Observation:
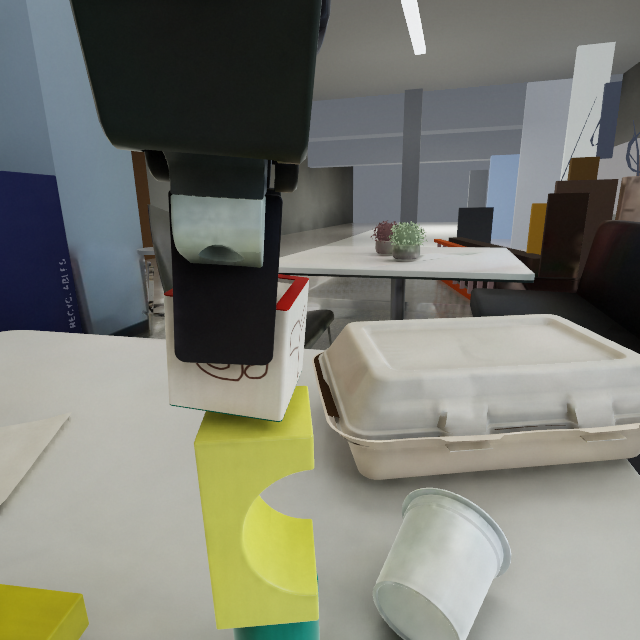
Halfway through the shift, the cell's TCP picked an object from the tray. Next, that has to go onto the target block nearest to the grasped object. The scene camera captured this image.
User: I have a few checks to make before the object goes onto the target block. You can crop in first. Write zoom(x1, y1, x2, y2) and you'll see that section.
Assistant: zoom(100, 260, 340, 500)
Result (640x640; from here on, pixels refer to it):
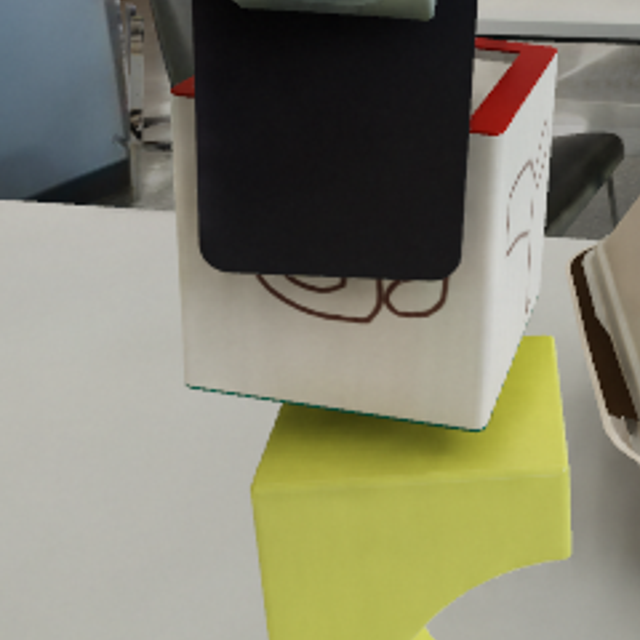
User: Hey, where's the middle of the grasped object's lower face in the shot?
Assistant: (379, 334)
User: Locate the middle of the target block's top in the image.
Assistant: (420, 398)
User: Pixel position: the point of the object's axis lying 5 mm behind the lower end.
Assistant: (380, 292)
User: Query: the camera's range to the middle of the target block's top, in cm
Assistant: 11.9 cm
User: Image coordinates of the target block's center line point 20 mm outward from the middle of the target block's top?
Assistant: (408, 216)
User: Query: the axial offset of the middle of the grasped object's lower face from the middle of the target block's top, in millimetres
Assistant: 5 mm
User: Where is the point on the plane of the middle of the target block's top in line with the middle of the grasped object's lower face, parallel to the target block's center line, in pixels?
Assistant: (382, 377)
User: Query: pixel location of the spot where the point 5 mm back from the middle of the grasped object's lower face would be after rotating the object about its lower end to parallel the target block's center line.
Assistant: (376, 291)
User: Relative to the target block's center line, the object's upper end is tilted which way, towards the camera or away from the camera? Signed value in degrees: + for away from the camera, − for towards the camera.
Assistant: -6
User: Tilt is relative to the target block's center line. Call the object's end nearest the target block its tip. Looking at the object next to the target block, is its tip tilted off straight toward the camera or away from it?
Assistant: Its tip is tilted off away from the camera.
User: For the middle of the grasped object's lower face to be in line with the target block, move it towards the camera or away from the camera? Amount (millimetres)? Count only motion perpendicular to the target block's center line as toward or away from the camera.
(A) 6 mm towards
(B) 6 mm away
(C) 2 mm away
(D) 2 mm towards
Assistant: A
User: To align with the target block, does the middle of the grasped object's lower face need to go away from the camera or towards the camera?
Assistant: Towards
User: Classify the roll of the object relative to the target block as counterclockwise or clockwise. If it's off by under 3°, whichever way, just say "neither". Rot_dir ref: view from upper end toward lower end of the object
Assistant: Clockwise
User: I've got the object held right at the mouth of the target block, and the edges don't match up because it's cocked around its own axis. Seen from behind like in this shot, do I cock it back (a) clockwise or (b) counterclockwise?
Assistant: b
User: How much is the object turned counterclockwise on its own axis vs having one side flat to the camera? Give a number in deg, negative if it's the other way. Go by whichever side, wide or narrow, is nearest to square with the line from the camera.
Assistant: -17
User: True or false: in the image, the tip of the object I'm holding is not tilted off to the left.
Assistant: False
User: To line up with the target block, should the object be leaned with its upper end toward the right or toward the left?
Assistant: Its upper end should be leaned toward the left.
